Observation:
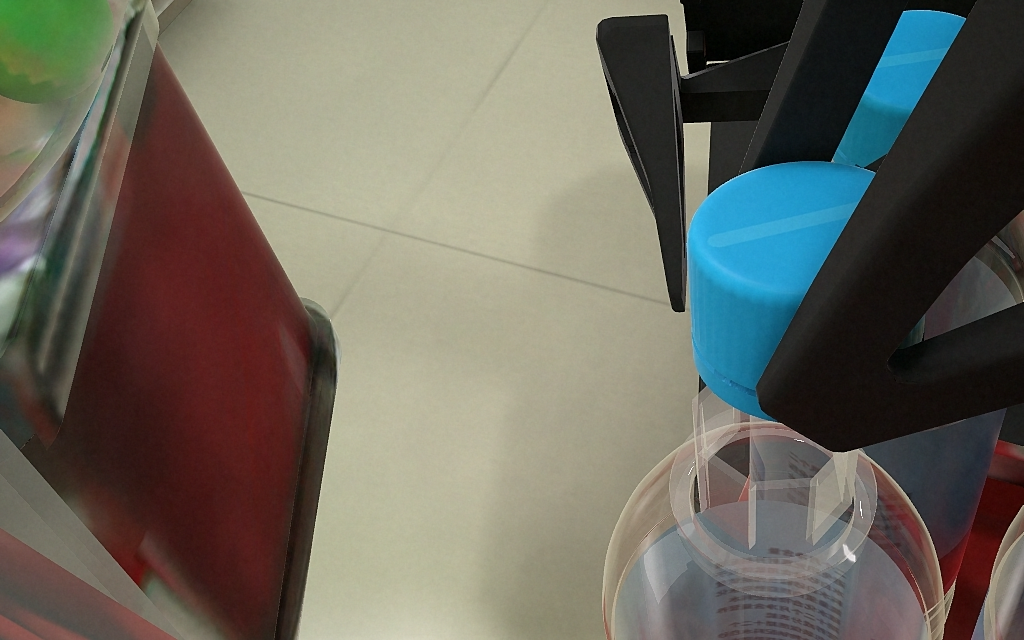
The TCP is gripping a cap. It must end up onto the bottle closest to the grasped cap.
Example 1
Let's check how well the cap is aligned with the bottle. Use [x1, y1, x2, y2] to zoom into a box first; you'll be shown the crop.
[550, 110, 1020, 580]
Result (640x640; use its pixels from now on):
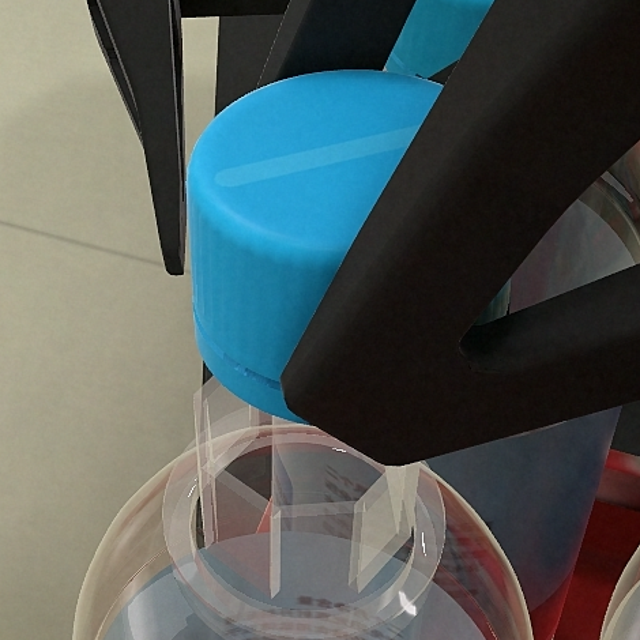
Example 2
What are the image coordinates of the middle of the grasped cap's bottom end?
(347, 320)
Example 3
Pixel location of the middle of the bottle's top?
(304, 422)
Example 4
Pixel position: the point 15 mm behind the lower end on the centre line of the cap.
(347, 199)
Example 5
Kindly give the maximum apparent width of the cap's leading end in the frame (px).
312
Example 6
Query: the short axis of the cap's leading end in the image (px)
203
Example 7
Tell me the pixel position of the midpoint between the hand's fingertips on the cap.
(298, 314)
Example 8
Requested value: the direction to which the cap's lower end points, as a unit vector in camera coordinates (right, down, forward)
[0.15, 0.76, 0.63]
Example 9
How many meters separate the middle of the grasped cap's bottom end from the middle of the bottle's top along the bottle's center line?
0.017 m
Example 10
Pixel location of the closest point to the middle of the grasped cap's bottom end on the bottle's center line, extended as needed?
(307, 327)
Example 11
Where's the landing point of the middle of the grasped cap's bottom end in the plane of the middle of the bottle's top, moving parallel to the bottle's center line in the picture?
(341, 416)
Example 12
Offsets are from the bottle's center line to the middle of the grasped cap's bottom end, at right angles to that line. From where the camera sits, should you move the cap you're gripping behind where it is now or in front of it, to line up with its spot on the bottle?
In front
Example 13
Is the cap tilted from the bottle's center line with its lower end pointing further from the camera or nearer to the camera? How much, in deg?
11° nearer
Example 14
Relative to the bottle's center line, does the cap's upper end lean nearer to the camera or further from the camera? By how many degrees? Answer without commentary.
11° further
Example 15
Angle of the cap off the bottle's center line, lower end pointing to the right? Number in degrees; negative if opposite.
+2
